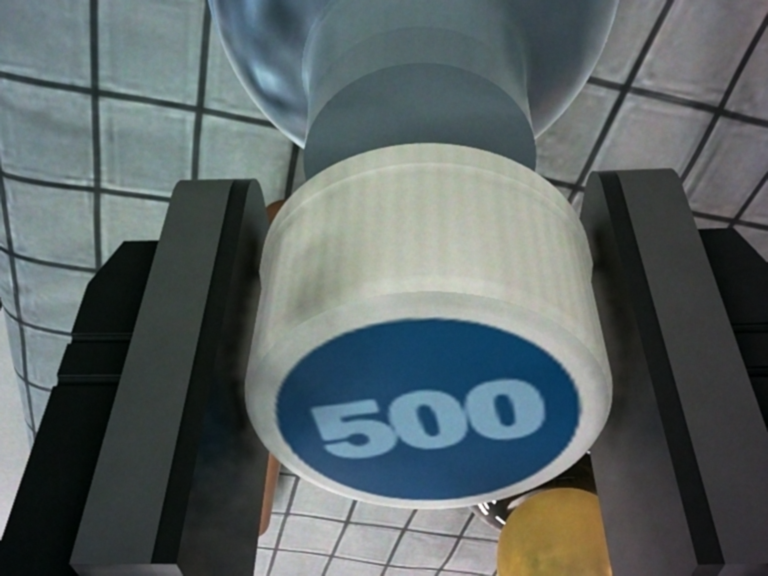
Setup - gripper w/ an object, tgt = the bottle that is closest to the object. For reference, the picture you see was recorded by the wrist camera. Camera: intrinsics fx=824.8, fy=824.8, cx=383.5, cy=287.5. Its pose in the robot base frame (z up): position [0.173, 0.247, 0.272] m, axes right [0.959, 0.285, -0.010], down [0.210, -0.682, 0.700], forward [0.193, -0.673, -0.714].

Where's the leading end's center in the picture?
(424, 275)

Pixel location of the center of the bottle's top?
(419, 167)

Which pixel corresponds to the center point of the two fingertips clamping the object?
(424, 291)

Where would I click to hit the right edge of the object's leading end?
(588, 271)

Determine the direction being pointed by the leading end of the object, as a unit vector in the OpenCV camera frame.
[0.02, -0.71, 0.71]

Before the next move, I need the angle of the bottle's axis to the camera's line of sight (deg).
36°

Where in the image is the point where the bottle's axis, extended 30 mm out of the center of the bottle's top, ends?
(426, 386)

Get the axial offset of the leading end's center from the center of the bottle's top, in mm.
14.8 mm

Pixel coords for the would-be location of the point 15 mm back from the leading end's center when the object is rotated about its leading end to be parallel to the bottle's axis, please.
(429, 399)

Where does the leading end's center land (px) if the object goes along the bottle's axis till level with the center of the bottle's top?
(421, 182)

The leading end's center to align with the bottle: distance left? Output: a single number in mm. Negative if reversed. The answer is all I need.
0.2

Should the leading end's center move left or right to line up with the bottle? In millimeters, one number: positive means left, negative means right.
0.2

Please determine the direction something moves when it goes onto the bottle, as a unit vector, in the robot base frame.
[0.00, 0.00, -1.00]

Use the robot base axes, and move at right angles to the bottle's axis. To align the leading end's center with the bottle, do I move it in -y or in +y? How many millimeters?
+y, 1.8 mm

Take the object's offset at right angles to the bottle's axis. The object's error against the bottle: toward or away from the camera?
Away

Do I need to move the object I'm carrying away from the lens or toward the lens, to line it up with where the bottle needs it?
I need to move it toward the lens.

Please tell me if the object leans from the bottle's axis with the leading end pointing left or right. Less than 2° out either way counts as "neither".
neither

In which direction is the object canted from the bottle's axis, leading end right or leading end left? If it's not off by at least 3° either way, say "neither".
neither

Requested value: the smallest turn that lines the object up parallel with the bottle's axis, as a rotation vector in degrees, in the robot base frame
[-1, 1, 0]

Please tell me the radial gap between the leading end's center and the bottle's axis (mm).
2.0 mm
